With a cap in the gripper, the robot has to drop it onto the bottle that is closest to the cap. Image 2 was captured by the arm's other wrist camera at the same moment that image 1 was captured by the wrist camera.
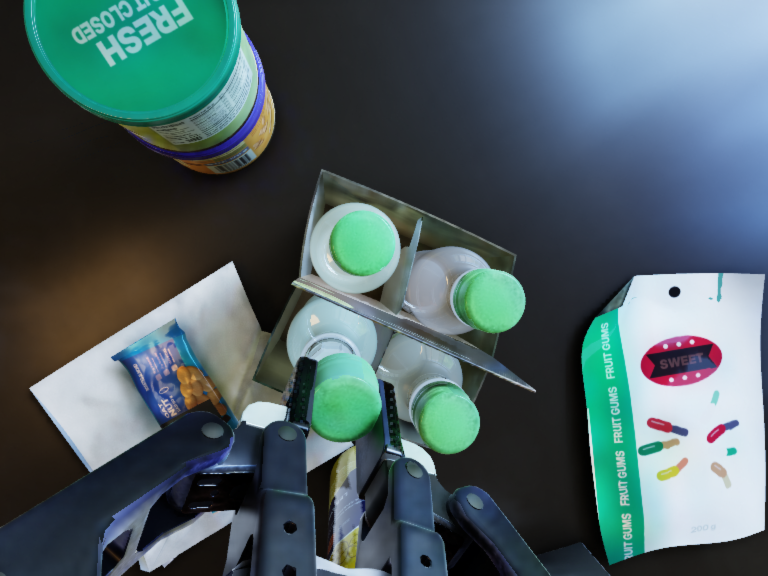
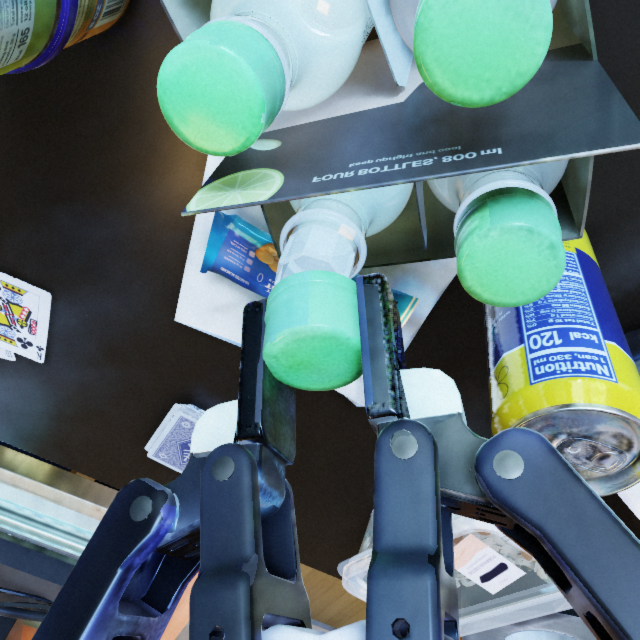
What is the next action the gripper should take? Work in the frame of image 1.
Swing the cap's back end 3° to the left and 12° toward the top of the picture, pivoting on its leading end. Move the cap 4.5 mm to the left and 1.4 mm toward the top of the picture. Then guide it straight on.

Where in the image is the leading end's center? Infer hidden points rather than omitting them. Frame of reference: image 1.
x=341, y=385

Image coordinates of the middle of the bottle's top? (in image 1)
x=329, y=373

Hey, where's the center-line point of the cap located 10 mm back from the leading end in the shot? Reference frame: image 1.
x=343, y=399

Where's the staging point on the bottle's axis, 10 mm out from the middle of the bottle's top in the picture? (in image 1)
x=329, y=380

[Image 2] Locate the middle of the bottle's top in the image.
x=310, y=283

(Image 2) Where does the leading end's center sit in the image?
x=317, y=307

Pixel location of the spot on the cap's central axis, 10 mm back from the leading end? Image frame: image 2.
x=316, y=337

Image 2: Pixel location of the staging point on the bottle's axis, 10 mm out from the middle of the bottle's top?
x=302, y=305

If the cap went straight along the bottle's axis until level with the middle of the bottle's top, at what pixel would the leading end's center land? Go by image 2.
x=326, y=279

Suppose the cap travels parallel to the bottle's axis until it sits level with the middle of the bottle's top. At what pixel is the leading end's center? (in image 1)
x=341, y=377
